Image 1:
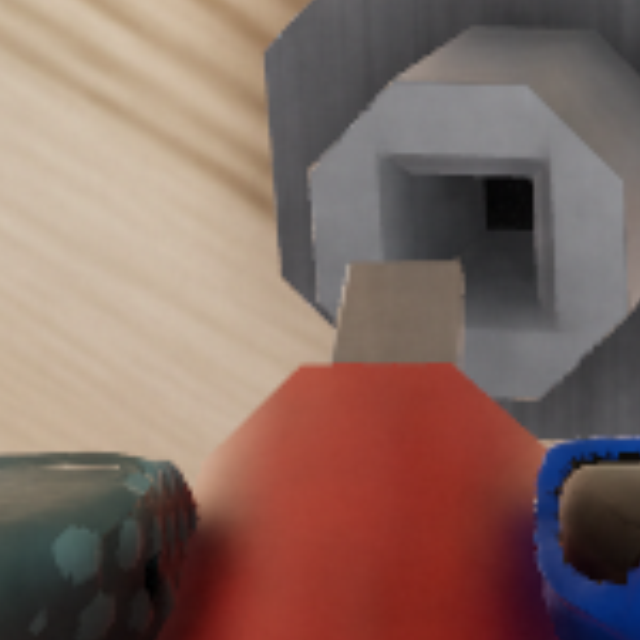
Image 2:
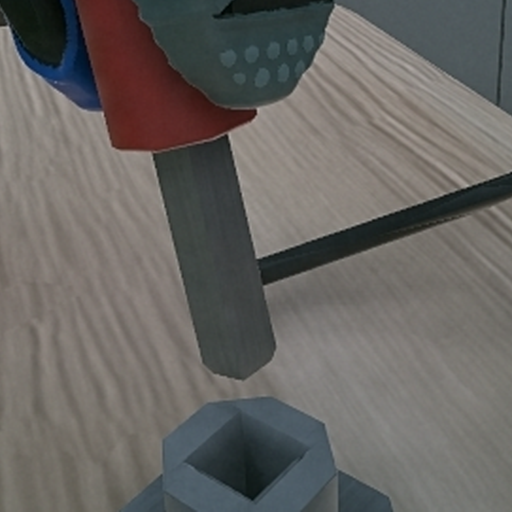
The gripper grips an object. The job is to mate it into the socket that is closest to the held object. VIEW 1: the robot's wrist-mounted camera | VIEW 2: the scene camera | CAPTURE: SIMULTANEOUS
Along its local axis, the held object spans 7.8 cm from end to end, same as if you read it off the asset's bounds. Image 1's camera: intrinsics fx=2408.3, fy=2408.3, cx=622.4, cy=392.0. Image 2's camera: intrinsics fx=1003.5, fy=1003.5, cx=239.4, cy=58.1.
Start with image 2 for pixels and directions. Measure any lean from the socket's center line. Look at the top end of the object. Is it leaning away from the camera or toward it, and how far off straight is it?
Away from the camera, 13 degrees
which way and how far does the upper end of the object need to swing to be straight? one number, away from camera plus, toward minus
-13°
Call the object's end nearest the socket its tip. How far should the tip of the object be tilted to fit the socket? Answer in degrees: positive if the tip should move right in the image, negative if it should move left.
-10°
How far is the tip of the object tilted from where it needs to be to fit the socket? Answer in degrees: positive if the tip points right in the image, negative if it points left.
+10°
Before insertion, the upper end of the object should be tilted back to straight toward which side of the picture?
Right
